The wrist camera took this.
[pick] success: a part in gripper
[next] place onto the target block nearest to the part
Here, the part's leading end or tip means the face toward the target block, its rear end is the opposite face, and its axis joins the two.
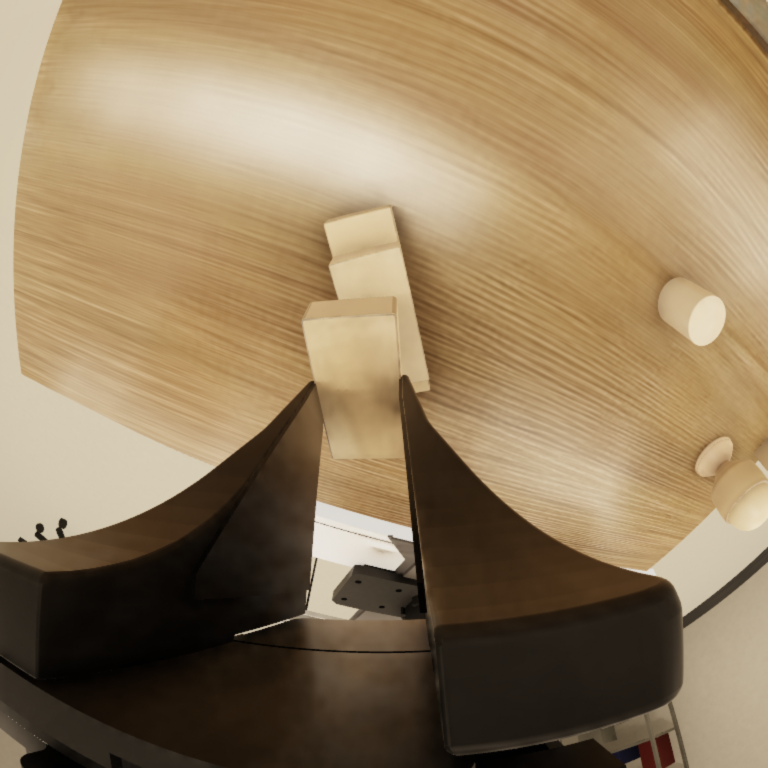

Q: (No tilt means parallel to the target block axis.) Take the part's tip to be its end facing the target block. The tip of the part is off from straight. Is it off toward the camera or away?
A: toward
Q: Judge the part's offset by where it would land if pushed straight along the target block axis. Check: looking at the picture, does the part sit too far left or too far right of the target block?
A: Too far left
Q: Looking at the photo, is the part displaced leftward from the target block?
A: Yes
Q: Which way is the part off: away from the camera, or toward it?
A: away
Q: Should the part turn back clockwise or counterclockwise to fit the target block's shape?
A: counterclockwise
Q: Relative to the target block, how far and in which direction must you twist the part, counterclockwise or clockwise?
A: Twist it 9° counterclockwise.
